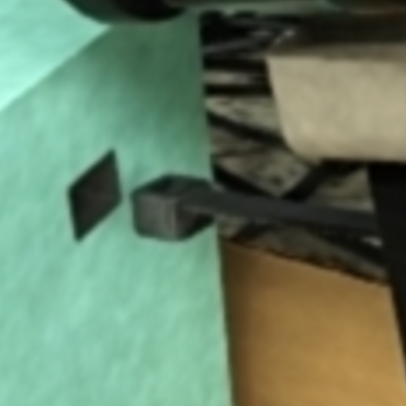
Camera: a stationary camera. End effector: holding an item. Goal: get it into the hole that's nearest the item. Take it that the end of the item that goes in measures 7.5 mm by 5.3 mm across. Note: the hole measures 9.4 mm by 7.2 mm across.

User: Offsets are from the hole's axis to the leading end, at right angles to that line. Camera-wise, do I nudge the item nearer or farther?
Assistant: farther

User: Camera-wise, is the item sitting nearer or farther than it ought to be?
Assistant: nearer

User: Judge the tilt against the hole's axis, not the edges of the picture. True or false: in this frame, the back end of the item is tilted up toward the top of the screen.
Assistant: True

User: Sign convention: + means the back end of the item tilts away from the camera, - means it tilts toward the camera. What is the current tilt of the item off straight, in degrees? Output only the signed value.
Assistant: -14

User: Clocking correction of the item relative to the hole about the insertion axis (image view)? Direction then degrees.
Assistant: CCW 9 deg

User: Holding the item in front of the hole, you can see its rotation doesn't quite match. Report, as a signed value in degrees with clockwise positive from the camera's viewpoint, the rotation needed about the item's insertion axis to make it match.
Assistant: -9 degrees
